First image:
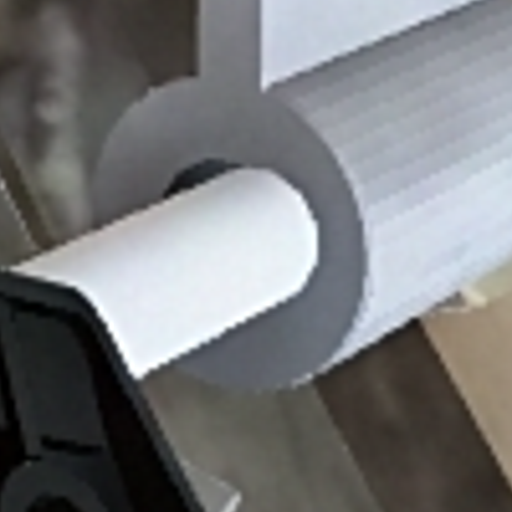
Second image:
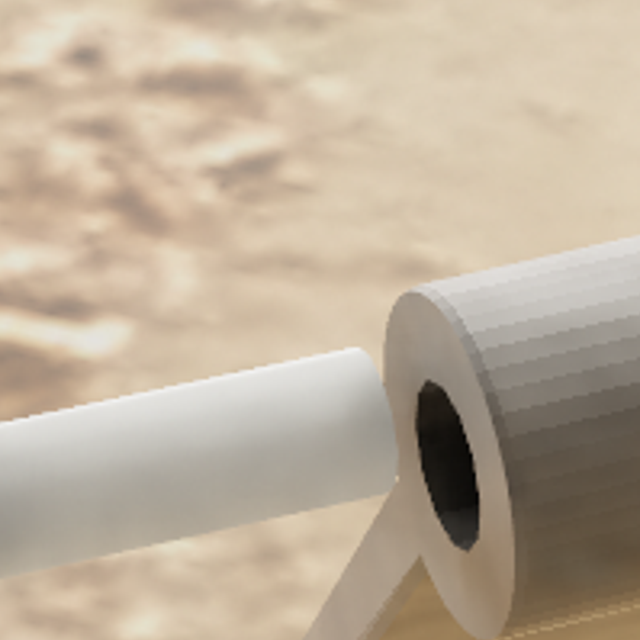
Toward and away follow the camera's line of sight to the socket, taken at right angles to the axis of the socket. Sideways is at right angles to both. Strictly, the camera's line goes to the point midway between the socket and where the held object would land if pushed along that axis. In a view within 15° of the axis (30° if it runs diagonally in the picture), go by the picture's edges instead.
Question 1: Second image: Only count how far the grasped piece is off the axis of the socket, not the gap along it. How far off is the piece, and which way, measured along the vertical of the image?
3.3 mm toward the top
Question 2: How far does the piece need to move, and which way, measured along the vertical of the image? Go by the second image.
3.3 mm toward the bottom
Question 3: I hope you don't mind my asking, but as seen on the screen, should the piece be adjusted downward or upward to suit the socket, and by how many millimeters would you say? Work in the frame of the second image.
Downward, 3.3 mm
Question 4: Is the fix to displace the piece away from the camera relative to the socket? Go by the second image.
No
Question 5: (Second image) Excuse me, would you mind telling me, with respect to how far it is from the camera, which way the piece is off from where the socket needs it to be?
Too far from the camera
